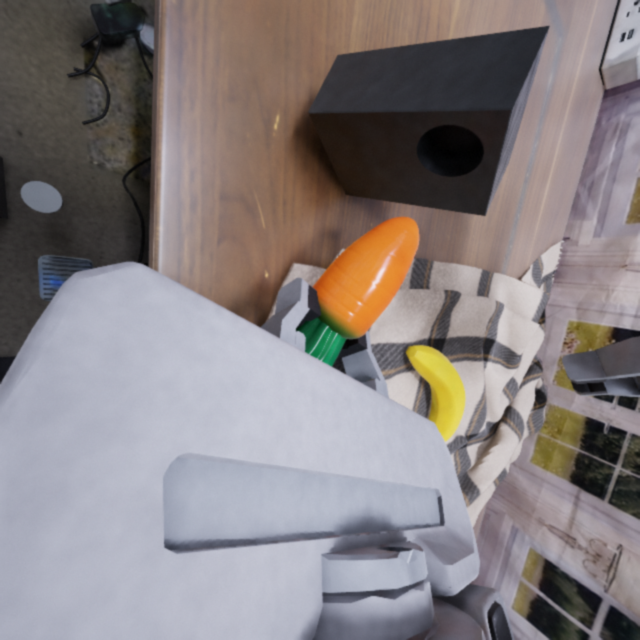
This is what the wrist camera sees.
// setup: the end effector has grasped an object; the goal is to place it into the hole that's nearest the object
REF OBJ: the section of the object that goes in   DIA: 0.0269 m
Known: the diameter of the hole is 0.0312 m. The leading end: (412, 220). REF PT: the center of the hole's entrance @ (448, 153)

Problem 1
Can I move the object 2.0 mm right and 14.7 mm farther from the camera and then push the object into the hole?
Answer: No. That move goes the wrong way. Swing the object's back end 15 deg right and 9 deg closer to the camera, pivoting on its leading end. Move the object 2.0 mm right and 14.7 mm closer to the camera. Then guide it straight in.
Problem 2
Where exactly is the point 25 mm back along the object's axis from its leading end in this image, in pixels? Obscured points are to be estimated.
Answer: (381, 257)
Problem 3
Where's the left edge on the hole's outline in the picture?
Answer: (417, 143)
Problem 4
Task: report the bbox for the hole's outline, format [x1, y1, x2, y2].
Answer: [416, 124, 483, 176]
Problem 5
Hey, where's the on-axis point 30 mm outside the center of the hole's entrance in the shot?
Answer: (423, 206)
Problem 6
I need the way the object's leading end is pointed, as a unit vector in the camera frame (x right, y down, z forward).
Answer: [0.63, -0.77, -0.12]
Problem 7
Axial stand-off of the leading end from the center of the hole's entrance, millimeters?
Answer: 29.7 mm
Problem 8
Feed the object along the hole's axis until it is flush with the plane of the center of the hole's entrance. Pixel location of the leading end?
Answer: (434, 172)
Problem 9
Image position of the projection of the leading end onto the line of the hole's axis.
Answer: (423, 206)
